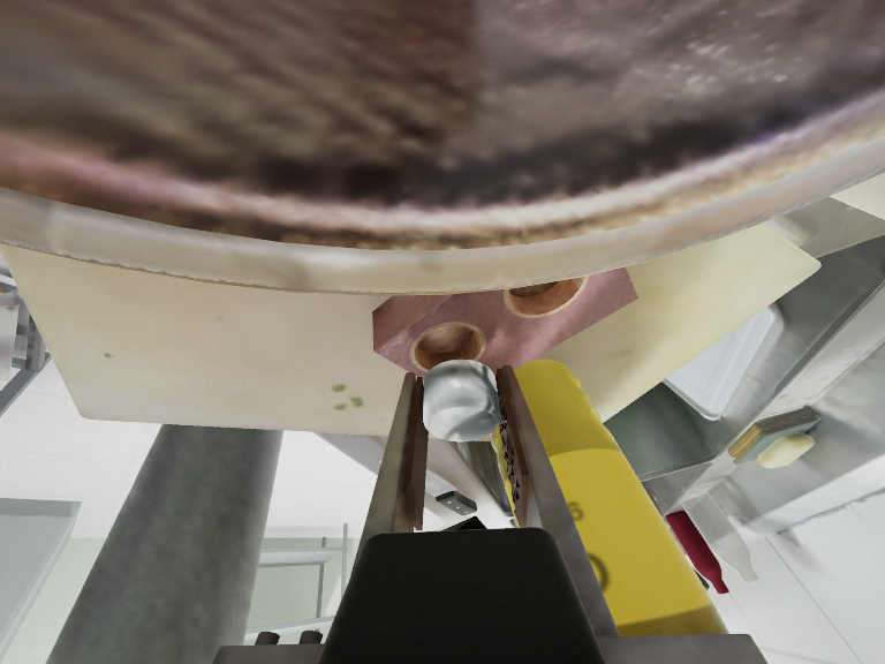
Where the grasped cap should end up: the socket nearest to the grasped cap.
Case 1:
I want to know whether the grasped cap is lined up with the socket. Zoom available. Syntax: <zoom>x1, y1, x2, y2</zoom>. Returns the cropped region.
<zoom>360, 290, 520, 450</zoom>
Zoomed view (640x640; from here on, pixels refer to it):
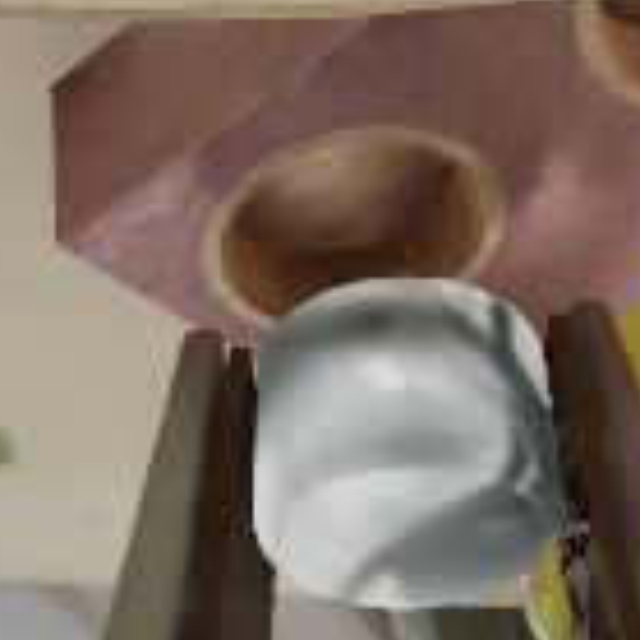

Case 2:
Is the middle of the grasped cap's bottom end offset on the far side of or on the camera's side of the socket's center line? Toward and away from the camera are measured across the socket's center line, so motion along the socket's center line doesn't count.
Far side

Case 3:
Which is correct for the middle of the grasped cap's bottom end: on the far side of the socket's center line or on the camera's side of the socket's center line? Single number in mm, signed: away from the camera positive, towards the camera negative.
3.2

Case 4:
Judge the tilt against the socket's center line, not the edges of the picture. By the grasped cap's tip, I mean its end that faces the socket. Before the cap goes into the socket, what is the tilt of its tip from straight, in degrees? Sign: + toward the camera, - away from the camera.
-2°

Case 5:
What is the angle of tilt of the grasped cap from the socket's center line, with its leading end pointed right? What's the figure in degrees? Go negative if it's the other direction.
9

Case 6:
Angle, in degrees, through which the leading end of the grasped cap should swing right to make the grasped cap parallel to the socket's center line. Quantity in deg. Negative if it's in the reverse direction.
-9
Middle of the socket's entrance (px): [355, 240]
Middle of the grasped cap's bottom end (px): [399, 369]
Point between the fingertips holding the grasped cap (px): [403, 420]
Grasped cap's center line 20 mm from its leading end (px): [410, 544]
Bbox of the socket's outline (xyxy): [219, 140, 488, 327]
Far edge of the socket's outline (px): [376, 320]
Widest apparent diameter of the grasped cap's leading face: 285 px
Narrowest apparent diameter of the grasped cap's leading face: 170 px
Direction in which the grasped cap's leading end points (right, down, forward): [-0.01, -0.71, 0.71]
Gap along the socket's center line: 15.8 mm
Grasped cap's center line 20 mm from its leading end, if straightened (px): [444, 542]
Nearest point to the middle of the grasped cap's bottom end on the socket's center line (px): [384, 354]
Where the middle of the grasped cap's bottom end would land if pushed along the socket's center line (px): [370, 255]
